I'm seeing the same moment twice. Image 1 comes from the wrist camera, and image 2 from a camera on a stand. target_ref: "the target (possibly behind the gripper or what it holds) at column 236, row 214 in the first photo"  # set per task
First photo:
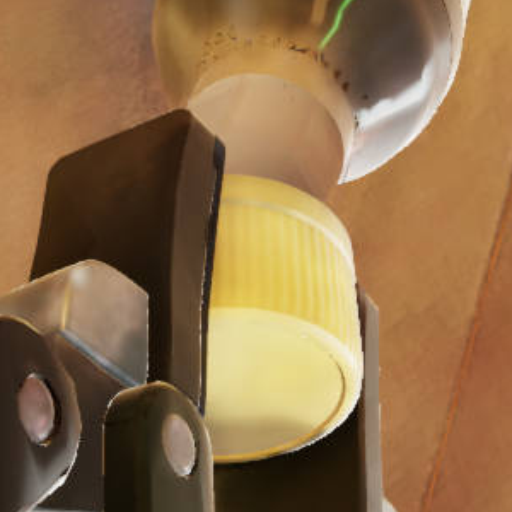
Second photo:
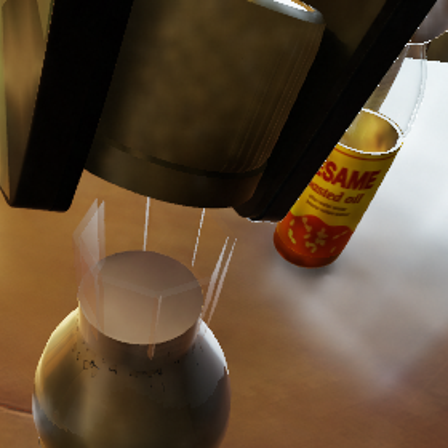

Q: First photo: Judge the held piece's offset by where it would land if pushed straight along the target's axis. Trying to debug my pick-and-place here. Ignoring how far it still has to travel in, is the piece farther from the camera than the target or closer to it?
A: Closer
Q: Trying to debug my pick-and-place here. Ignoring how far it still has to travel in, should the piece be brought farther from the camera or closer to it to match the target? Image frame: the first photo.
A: Farther
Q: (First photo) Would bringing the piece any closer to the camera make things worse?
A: Yes
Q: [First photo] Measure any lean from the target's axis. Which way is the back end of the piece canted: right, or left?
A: It's canted right.
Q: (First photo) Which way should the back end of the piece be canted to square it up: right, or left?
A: It should be canted left.
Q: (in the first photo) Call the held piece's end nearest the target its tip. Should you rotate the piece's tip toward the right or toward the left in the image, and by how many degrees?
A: Toward the right, 16°
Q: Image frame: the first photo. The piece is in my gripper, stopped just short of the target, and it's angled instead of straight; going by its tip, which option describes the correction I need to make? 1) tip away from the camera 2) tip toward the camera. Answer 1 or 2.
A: 1
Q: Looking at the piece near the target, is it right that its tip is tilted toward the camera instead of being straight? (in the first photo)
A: Yes
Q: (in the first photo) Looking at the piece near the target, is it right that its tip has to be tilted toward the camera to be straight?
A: No
